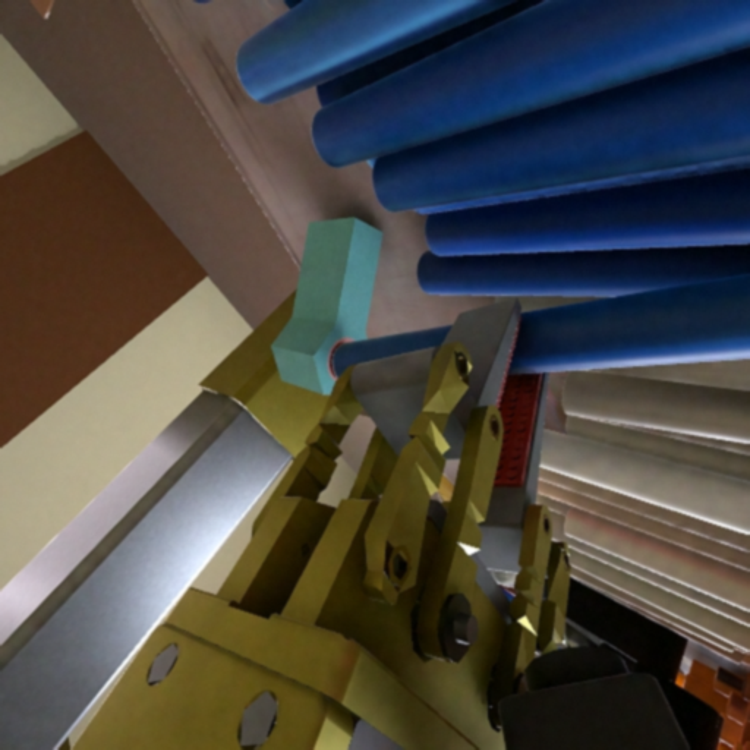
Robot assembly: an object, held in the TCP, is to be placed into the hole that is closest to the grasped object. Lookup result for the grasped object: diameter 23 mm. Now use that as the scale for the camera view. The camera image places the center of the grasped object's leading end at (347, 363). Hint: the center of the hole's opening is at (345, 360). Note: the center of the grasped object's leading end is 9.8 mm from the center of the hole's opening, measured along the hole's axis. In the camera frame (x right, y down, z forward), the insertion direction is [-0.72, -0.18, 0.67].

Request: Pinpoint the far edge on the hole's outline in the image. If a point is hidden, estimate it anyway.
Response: (359, 363)
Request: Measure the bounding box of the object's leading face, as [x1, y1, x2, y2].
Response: [331, 343, 362, 384]
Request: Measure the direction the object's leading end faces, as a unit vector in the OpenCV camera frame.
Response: [-0.72, 0.06, 0.69]
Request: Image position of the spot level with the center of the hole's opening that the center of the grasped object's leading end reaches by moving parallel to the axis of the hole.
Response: (335, 361)
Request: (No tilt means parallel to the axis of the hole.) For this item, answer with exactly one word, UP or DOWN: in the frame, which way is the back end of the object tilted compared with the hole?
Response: UP
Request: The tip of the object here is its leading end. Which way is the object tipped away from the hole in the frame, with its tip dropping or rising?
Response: dropping
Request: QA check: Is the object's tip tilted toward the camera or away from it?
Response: The tip is tilted 3° away from the camera.
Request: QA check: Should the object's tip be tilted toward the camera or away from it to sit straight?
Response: The tip should be tilted 3° toward the camera.
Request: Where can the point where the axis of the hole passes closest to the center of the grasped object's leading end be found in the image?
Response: (357, 363)
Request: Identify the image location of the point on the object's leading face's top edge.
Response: (348, 343)
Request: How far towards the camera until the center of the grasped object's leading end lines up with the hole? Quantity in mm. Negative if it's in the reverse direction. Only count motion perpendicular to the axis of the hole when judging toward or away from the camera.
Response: -7
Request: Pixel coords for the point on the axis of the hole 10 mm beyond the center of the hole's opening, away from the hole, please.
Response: (357, 363)
